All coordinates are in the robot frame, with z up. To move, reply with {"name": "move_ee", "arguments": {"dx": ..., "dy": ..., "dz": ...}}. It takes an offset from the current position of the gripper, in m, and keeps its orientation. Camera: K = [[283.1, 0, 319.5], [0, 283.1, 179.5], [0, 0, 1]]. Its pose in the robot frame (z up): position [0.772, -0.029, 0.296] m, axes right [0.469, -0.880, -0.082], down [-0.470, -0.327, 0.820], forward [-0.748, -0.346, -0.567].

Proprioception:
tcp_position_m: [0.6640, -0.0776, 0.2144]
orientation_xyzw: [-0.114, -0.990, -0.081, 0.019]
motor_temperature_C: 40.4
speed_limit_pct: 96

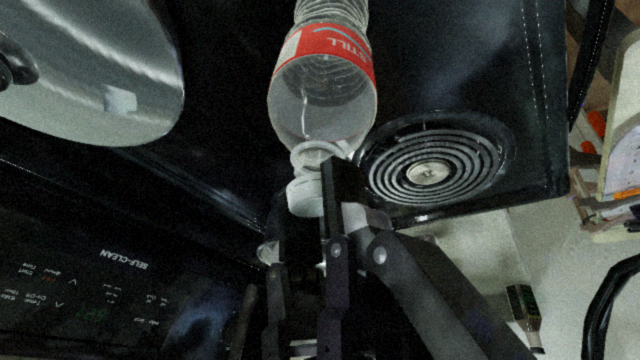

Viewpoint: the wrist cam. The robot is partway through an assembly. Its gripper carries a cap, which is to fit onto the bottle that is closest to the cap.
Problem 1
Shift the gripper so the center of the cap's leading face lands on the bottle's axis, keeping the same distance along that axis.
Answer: {"name": "move_ee", "arguments": {"dx": 0.0011, "dy": -0.0003, "dz": 0.0000}}
